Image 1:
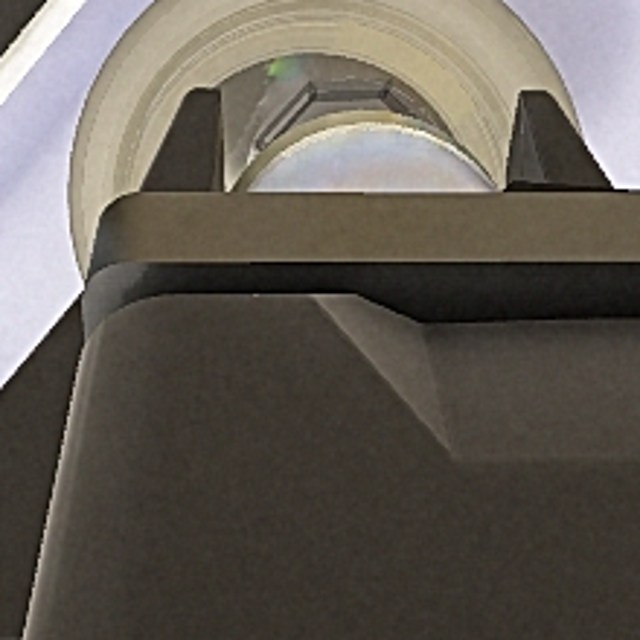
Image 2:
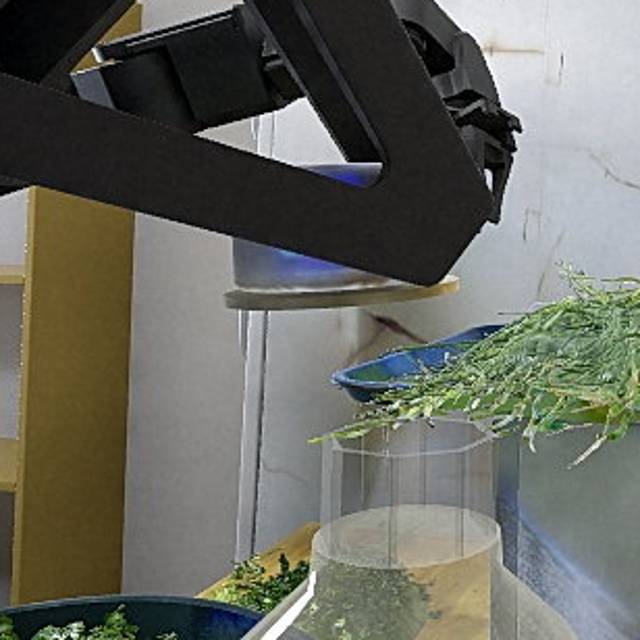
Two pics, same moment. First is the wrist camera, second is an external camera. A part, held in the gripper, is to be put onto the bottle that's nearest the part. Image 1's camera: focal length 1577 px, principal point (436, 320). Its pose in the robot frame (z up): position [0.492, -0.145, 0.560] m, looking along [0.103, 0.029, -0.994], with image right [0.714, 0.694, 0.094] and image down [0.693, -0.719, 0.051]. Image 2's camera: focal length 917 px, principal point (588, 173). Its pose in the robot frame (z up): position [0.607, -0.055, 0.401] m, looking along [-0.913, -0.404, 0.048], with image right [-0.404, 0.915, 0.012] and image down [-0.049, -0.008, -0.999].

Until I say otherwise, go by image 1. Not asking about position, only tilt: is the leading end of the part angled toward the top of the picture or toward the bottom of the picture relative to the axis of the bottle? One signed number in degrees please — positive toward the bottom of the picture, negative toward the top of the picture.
-4
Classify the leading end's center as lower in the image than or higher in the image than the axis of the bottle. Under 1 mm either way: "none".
lower
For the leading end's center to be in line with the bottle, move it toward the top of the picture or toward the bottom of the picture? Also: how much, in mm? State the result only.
up, 10 mm
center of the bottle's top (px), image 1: (354, 178)
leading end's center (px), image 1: (365, 262)
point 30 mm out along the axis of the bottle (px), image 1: (367, 166)
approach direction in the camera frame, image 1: [-0.09, -0.05, 0.99]
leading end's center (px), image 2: (345, 295)
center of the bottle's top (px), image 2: (410, 434)
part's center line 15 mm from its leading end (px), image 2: (340, 191)
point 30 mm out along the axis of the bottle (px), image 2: (414, 230)
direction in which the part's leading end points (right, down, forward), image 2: [0.05, 1.00, -0.03]
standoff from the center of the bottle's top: 21 mm
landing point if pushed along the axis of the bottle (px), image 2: (341, 440)
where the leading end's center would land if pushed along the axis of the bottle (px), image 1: (357, 259)
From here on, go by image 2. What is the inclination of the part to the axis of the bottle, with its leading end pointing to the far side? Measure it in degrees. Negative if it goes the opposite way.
0
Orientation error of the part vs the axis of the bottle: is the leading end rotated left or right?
right
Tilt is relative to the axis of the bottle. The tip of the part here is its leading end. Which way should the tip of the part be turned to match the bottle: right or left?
Left
